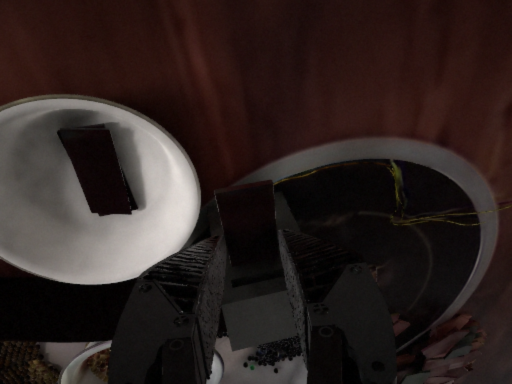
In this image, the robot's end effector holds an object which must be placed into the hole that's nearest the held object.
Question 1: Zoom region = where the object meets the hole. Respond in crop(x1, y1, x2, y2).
crop(180, 140, 360, 320)
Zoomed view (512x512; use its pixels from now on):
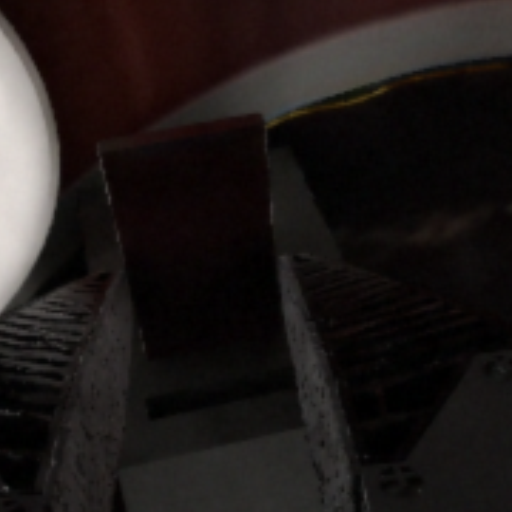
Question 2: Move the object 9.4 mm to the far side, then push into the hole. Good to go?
Not yet. That move goes the wrong way. Tilt the object's tail end 9 deg to the far side, pivoting on its leading end. Roll it 3 deg counterclockwise, as seen from its tail end. Shift the object 9.4 mm to the near side. Then guide it straight in.
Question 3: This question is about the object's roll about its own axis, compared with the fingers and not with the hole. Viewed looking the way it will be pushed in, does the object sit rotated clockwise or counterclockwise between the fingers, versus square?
counterclockwise
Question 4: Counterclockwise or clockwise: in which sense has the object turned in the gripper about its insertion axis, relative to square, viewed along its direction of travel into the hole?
Counterclockwise
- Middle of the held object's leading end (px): (213,344)
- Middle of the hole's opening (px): (224,392)
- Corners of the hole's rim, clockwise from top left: (144,398), (297,364), (304,385), (149,420)
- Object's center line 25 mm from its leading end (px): (201,260)
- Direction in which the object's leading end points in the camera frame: [0.08, 0.71, 0.70]
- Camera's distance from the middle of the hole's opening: 19.0 cm
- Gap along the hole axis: 2.7 mm
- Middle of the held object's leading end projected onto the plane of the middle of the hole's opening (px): (215,354)
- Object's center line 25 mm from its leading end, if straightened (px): (200,244)
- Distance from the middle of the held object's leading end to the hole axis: 9.5 mm
